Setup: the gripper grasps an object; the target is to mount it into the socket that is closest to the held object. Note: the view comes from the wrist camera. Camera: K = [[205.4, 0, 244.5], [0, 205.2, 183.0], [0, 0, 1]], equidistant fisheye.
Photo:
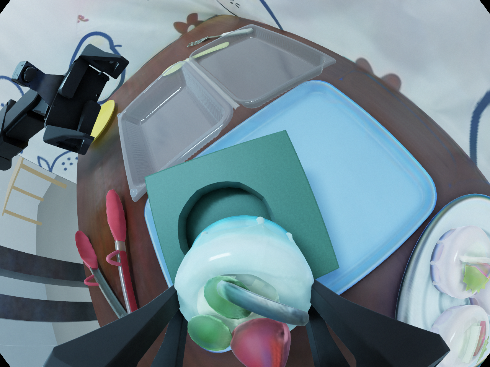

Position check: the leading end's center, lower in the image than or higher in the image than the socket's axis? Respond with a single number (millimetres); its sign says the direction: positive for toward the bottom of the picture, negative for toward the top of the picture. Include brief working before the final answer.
Leading end at [244, 267], socket at [225, 230]
Gap along the axis ≈ 17.2 mm
Pushed straight in, it lands at [244, 263]
Its miss has a component of 33.0 px toward the bottom of the picture
Scale that way ≈ 1.46 px/mm
Offset = 33.0 / 1.46 = 22.6 mm
=> 22.6
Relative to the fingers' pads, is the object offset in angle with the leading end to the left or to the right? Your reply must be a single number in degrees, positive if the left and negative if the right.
-1
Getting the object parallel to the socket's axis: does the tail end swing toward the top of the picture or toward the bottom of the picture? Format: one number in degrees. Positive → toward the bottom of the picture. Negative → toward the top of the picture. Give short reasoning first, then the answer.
Leading end at [244, 267]
50 mm back along its center line: [244, 332]
If it were straight, that would be at [242, 290]
The difference has a component of 46.5 px toward the bottom of the picture
At about 2.34 px/mm, that's 46.5 / 2.34 = 19.9 mm
Its tail end leans asin(19.9 / 50) = 23° that way, so its leading end points toward the top of the picture
=> -23
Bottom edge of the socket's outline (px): [225, 280]
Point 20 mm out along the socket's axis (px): [222, 229]
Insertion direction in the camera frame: [0.01, 0.24, 0.97]
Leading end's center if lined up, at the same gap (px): [222, 229]
